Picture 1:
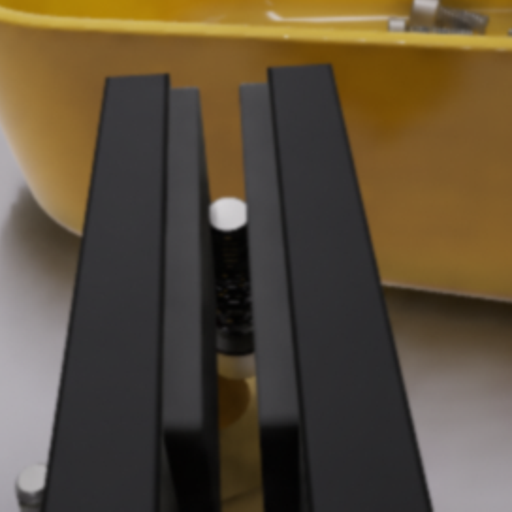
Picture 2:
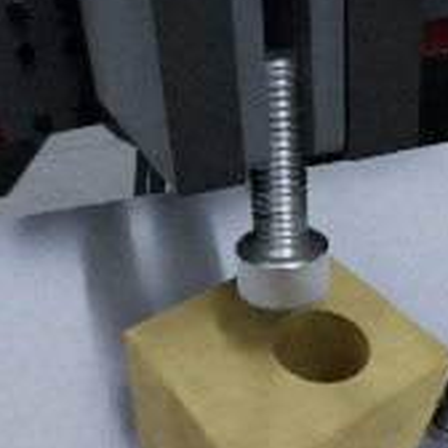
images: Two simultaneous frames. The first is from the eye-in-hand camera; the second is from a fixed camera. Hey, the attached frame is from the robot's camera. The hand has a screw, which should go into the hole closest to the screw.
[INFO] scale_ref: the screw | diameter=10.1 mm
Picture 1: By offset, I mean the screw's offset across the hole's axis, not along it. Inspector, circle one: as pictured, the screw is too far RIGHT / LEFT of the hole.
Right

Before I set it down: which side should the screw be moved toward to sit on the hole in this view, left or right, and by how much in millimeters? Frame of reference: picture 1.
Left, 5 millimeters

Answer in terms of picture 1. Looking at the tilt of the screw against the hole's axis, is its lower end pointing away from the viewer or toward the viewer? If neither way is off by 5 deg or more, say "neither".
away

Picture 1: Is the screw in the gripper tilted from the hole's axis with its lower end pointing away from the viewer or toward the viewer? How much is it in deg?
away, 15 deg

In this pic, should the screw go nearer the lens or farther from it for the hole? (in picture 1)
Farther

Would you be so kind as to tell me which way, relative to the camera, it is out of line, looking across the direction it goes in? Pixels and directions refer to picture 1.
Toward the camera
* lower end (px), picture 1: (238, 346)
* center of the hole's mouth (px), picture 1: (206, 396)
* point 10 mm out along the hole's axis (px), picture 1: (199, 339)
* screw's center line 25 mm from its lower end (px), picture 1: (228, 219)
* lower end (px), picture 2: (282, 289)
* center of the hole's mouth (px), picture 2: (319, 344)
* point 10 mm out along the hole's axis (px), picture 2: (330, 288)
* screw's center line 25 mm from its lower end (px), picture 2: (274, 65)
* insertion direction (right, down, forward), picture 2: [0.10, 0.69, 0.72]
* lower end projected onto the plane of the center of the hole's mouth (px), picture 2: (276, 343)
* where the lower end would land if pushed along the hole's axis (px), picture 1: (244, 402)

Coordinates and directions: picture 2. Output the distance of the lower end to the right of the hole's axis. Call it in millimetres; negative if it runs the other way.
-5

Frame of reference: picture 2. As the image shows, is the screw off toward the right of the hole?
No
